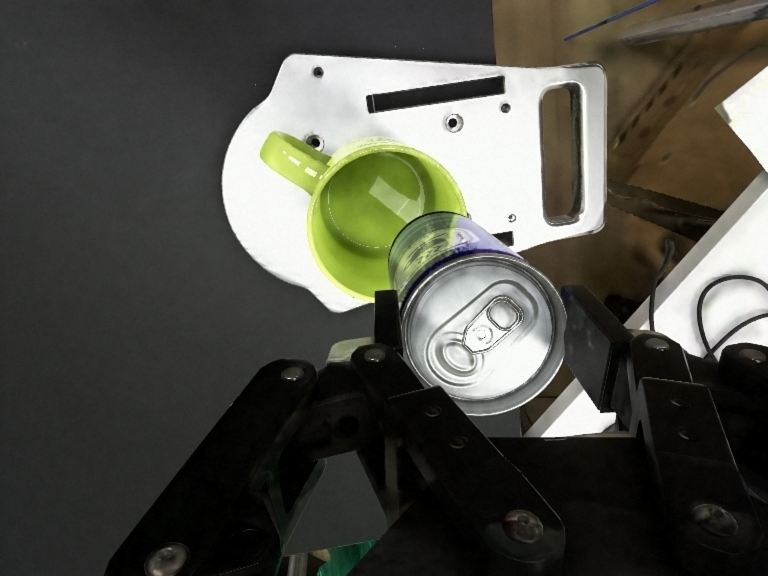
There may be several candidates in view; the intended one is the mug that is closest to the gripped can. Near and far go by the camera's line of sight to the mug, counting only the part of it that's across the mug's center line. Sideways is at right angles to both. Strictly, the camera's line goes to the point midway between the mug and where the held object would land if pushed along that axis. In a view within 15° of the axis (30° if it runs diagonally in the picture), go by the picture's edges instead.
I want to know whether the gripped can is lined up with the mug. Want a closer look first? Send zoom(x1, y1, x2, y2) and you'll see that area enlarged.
zoom(130, 110, 590, 570)
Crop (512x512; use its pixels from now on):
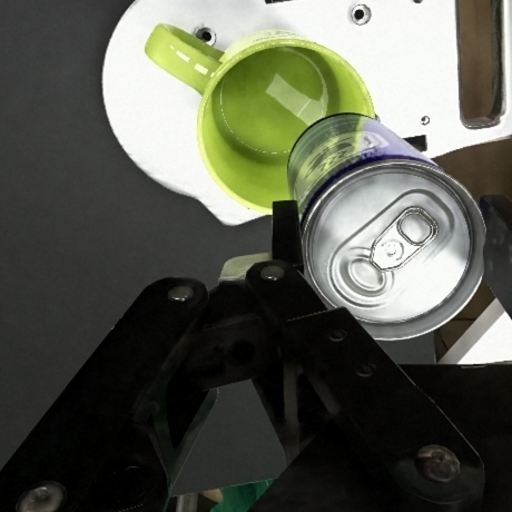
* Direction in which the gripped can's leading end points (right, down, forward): [-0.02, -0.26, 0.97]
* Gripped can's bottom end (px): (345, 171)
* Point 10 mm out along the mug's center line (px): (289, 136)

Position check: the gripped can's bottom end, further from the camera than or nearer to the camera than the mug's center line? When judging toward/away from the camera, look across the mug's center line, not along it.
Further
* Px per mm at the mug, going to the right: 2.1
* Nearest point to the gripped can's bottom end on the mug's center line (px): (292, 146)
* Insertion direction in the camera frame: [-0.08, -0.33, 0.94]

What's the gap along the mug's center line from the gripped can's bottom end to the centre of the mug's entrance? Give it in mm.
Unclear from nearly end-on: about 10 to 39 mm. A look from the side would help.
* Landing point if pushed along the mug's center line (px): (335, 155)
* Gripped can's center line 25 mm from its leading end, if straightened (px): (356, 189)

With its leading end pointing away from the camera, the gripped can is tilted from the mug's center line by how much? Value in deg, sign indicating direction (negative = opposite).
5

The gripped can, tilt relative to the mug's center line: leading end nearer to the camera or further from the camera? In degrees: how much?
5° further
